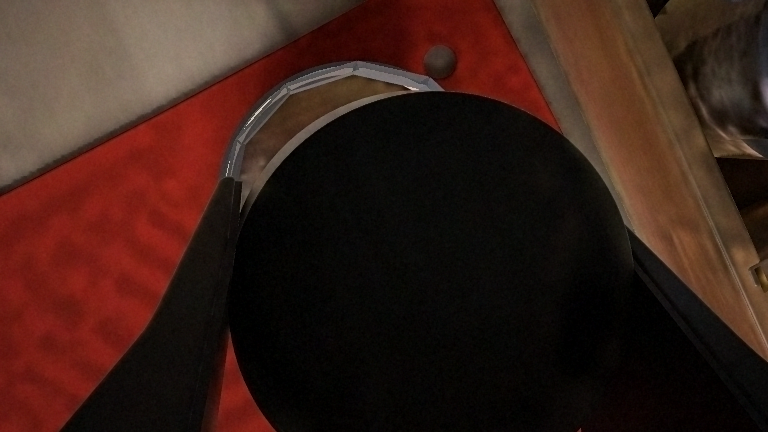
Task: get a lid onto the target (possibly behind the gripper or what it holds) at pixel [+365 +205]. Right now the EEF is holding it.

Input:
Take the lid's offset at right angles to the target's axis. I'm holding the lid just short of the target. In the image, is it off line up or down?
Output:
down

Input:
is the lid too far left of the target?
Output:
no

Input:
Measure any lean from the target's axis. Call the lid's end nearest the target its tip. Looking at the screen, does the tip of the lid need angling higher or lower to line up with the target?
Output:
Lower

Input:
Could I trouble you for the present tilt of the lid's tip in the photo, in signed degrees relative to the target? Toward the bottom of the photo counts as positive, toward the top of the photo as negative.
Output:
-3°

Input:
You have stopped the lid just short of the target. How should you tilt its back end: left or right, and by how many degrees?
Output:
Left, 4°

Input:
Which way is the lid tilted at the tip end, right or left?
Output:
Left

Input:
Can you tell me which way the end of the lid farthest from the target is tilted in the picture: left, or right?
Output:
Right
